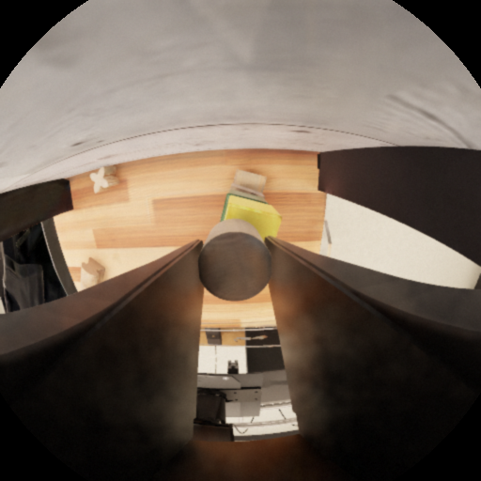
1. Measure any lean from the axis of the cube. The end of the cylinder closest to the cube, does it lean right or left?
It leans left.
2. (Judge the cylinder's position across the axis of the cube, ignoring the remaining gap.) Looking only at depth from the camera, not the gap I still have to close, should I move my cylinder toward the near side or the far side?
Toward the near side.
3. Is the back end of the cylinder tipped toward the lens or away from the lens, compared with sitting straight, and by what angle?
Toward the lens, 6°
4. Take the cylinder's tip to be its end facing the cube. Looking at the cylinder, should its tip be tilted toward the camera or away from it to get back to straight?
toward
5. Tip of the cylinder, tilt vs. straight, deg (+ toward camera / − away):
-6°
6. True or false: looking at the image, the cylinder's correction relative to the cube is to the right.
True
